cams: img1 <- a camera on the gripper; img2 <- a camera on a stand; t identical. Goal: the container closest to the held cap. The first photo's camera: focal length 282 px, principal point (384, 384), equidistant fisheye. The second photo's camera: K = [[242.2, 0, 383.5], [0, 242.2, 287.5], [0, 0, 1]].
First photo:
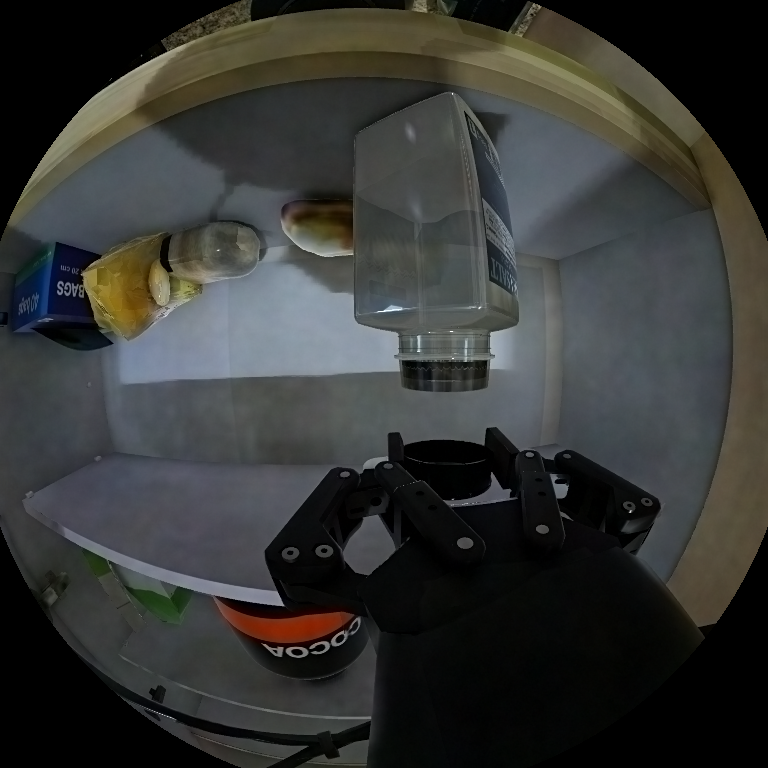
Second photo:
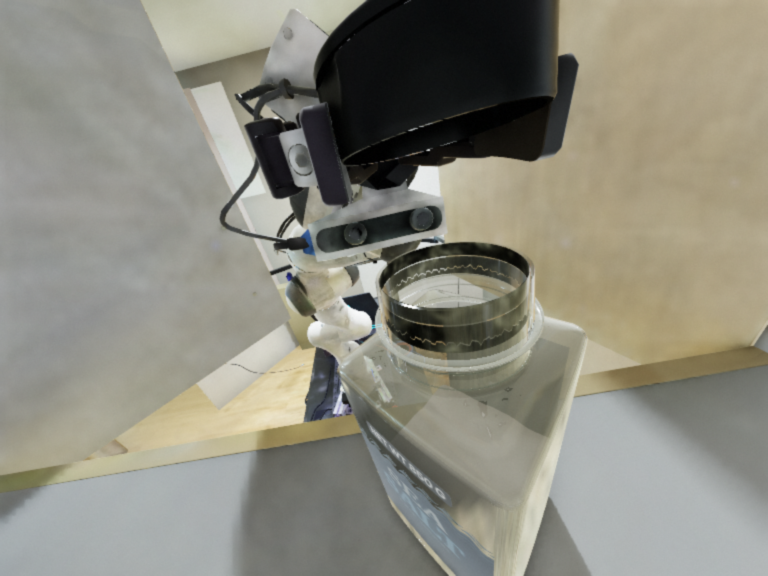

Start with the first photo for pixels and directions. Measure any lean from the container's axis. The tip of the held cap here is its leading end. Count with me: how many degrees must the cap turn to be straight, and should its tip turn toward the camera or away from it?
5.6 degrees, toward the camera.

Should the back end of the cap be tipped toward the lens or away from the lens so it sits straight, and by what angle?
Away from the lens, 5.6°

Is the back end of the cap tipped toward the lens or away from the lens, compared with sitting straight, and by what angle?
Toward the lens, 5.6°

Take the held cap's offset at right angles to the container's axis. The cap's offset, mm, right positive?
2.0 mm

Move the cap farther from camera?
Yes

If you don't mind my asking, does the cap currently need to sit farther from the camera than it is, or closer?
farther
